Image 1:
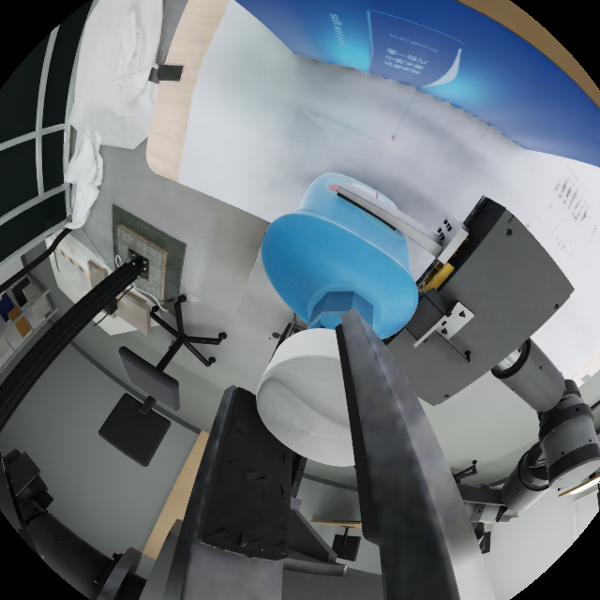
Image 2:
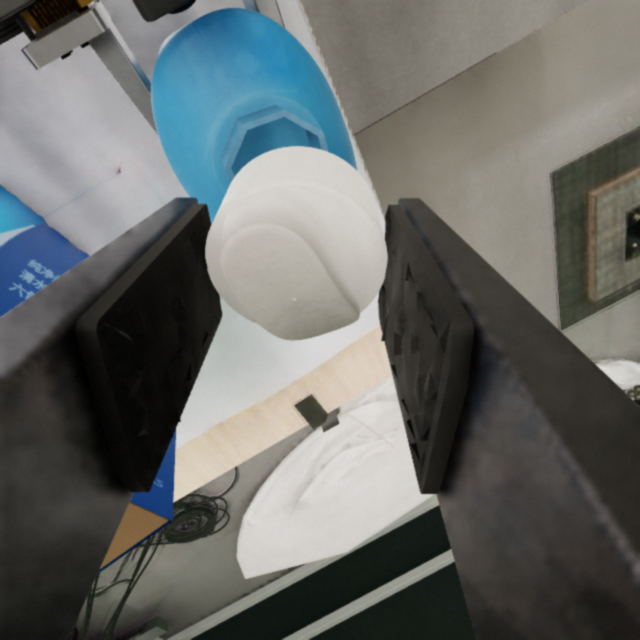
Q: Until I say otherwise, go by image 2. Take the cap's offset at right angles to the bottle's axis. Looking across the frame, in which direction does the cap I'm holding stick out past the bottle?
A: To the left.
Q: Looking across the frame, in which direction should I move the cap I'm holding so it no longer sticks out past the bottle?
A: To the right.
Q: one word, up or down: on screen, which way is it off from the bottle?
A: down
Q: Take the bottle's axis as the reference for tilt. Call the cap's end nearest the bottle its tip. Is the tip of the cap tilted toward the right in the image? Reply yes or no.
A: yes
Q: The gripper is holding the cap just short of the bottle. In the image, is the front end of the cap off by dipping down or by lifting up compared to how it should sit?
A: up
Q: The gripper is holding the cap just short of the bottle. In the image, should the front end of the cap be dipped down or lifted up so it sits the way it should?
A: down
